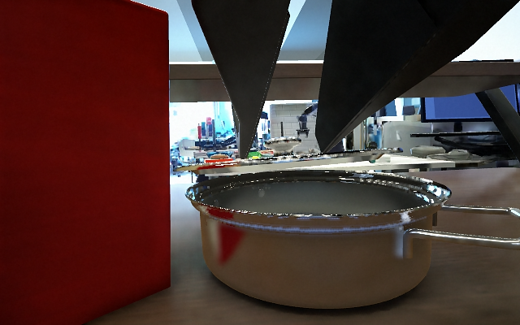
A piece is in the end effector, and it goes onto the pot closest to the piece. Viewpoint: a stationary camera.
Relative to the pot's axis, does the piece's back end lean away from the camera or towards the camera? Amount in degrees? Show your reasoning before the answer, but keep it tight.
If it were straight, the piece would be seen about 84° from end-on
It's seen about 89° from end-on
Its back end leans 89 - 84 = 5° away from the camera, so its bottom points towards the camera
=> Away, 5°
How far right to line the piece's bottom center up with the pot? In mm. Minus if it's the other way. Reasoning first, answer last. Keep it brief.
Bottom at (284, 166), pot at (307, 183)
Gap along the axis ≈ 6.2 mm
Pushed straight on, it lands at (284, 179)
Its miss has a component of 22.7 px left
Scale that way ≈ 2.27 px/mm
Offset = 22.7 / 2.27 = 10.0 mm
=> 10.0
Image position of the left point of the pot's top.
(192, 184)
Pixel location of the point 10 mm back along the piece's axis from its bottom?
(282, 144)
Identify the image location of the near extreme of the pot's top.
(317, 216)
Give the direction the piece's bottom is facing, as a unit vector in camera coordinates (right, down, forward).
[0.08, 1.00, 0.00]
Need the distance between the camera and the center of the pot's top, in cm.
11.9 cm
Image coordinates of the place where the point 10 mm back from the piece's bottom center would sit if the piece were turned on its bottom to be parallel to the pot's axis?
(283, 144)
